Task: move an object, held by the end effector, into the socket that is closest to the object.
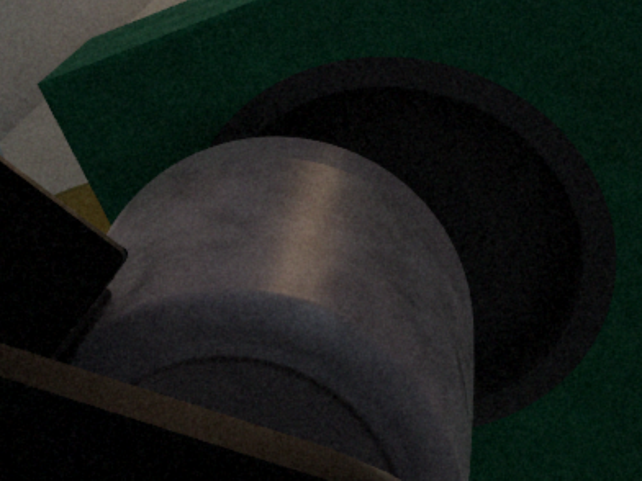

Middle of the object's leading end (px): (276, 328)
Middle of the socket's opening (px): (392, 257)
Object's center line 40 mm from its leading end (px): (259, 400)
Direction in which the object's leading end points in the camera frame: [0.06, -0.07, 1.00]
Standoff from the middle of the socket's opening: 28 mm
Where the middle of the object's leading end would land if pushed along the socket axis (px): (304, 257)
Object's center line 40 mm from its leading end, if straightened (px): (222, 465)
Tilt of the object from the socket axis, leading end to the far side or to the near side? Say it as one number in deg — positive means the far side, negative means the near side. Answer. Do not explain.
19
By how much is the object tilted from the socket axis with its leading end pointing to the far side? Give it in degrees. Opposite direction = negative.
19
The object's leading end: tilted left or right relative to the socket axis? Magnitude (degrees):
Left, 4°
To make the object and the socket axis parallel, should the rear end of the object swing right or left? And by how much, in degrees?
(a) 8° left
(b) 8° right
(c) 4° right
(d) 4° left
d
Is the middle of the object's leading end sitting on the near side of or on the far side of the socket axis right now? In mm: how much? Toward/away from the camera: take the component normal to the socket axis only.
Far side, 7 mm
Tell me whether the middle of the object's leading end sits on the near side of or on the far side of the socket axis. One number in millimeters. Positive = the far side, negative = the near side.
7
